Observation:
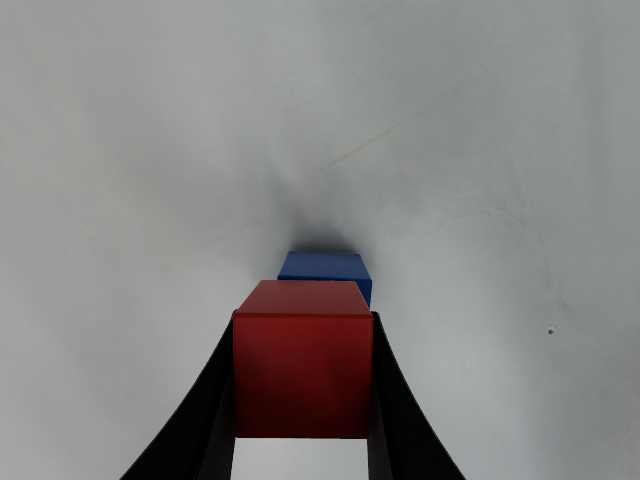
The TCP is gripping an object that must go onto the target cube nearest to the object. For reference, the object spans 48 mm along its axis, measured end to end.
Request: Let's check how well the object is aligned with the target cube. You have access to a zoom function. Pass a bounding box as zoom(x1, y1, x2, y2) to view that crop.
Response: zoom(200, 240, 420, 460)
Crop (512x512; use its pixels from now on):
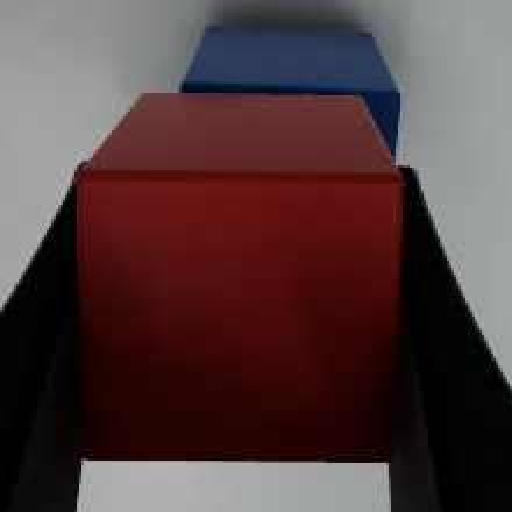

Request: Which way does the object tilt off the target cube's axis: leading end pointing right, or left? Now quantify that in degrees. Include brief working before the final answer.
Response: Leading end at (250, 195)
30 mm back along its center line: (244, 263)
If it were straight, that would be at (241, 281)
The difference has a component of 1.8 px right
At about 5.68 px/mm, that's 1.8 / 5.68 = 0.3 mm
Its tail end leans asin(0.3 / 30) = 1° that way, so its leading end points left
Answer: left, 1°

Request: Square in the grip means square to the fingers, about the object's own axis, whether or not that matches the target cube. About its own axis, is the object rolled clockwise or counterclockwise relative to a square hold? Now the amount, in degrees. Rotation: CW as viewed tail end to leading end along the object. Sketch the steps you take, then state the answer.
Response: Across its leading end, its midline runs from (141, 194) to (359, 196)
Square in the fingers, that would run from (141, 192) to (359, 198)
So it's rolled about 1° counterclockwise
Answer: counterclockwise, 1°

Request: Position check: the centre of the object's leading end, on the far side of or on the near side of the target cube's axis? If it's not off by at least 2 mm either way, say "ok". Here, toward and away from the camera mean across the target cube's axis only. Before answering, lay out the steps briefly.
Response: Leading end at (250, 195), target cube at (285, 190)
Gap along the axis ≈ 3.5 mm
Pushed straight on, it lands at (251, 187)
Its miss has a component of 1.0 px to the near side
Scale that way ≈ 4.04 px/mm
Offset = 1.0 / 4.04 = 0.2 mm
Answer: ok

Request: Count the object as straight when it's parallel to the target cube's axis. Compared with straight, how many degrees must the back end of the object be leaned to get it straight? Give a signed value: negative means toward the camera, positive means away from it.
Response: +7°

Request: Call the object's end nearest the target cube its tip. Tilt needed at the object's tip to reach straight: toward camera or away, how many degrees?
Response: Toward, 7°

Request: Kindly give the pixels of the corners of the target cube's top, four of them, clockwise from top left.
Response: (178, 82), (403, 93), (385, 289), (175, 279)

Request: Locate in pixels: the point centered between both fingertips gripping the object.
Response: (247, 186)

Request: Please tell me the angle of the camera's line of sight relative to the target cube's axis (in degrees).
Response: 29°

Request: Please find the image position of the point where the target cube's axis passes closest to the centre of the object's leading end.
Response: (285, 198)
